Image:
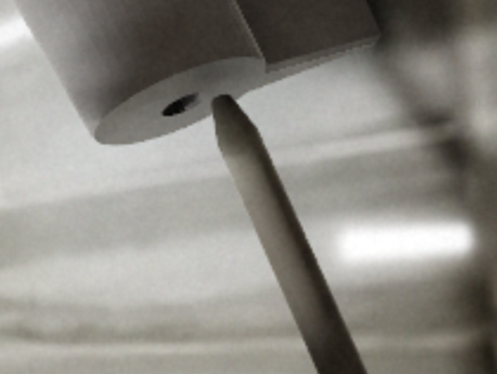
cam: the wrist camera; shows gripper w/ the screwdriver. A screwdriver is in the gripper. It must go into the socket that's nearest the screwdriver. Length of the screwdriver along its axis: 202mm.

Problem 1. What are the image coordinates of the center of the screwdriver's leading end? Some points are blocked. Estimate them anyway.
(221, 100)

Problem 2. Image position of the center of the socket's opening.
(184, 104)

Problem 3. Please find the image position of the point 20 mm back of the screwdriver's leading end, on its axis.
(275, 223)

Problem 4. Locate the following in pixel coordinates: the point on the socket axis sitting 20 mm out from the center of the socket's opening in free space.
(247, 221)

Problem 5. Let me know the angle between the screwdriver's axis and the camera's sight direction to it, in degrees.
61.0

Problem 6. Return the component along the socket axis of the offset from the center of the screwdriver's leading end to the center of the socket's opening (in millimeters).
2.9

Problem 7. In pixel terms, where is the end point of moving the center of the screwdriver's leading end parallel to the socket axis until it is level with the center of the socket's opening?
(211, 82)

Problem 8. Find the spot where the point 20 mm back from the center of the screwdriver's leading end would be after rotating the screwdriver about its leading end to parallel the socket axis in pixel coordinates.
(285, 223)

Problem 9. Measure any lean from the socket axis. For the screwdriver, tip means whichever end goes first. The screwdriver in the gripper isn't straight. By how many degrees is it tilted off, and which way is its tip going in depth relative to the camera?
15.1°, tip away from the camera

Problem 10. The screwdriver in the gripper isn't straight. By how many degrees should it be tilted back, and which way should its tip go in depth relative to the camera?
15.1°, tip toward the camera

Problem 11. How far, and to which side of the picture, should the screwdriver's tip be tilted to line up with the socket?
4.2° to the left

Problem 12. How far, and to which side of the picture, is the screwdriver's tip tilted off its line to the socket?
4.2° to the right

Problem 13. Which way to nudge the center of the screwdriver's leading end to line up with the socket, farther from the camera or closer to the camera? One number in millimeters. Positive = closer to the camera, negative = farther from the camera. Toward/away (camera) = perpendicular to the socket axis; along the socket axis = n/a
-4.7

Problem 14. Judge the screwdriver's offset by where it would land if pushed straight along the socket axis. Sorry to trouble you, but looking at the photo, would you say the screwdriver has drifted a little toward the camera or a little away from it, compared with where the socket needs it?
toward

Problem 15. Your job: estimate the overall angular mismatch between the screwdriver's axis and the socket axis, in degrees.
15.7
